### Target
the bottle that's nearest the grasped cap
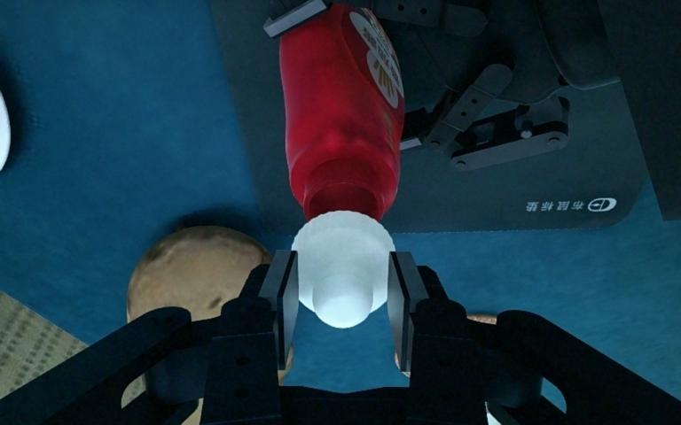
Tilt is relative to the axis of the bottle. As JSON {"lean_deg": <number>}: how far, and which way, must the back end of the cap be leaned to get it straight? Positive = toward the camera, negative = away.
{"lean_deg": -17.9}

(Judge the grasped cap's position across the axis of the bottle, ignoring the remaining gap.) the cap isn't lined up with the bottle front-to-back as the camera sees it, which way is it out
back, away from the camera

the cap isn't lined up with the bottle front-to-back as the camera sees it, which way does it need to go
forward, toward the camera
